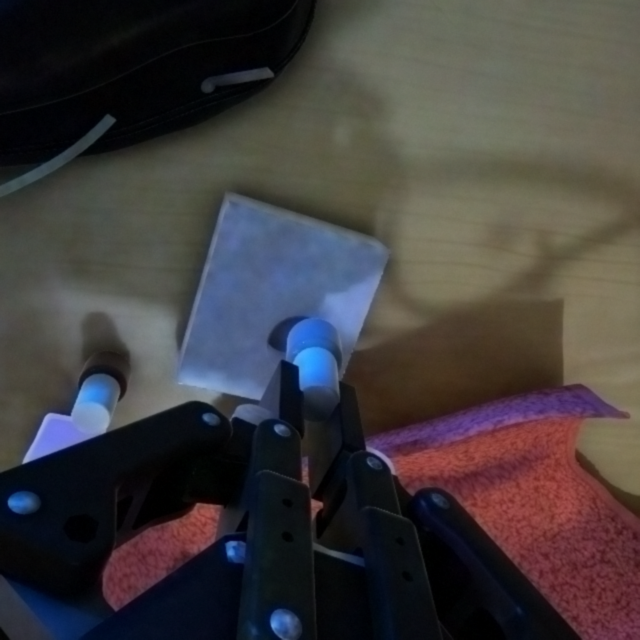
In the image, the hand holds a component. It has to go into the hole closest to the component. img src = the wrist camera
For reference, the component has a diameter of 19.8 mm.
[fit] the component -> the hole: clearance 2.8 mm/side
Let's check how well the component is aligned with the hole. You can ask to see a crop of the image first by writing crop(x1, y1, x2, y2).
crop(200, 280, 410, 490)
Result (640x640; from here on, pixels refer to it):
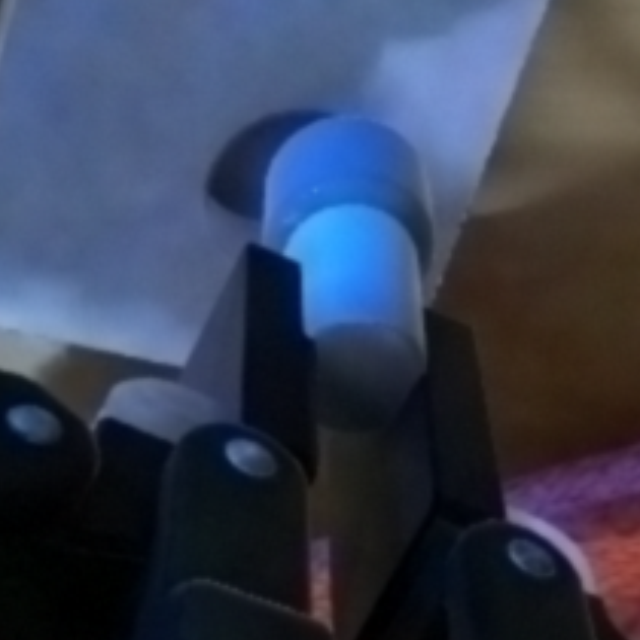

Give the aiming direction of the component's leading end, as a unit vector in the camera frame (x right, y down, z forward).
[-0.03, -0.42, 0.90]

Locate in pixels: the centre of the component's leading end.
[346, 185]

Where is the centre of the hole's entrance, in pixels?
[296, 196]

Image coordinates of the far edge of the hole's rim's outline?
[328, 272]

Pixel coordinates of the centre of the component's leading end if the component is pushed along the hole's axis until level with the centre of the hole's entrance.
[315, 116]

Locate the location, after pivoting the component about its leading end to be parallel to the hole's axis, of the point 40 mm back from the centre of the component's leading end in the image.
[415, 340]

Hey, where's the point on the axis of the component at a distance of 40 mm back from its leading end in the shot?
[355, 366]

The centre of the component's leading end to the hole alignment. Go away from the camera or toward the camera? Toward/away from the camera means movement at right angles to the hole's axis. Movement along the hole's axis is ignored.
away

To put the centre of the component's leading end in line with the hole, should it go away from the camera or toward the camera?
away

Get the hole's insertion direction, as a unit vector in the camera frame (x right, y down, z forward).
[-0.19, -0.36, 0.92]

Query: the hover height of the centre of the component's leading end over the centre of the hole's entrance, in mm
23.9 mm

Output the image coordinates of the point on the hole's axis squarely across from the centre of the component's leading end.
[325, 272]

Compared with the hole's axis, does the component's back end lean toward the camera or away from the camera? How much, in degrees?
away, 1 degree

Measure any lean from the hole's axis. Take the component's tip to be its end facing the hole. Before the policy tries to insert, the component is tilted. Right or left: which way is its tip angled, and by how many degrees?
Right, 10 degrees

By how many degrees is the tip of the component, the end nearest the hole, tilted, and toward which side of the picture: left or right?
10° to the right
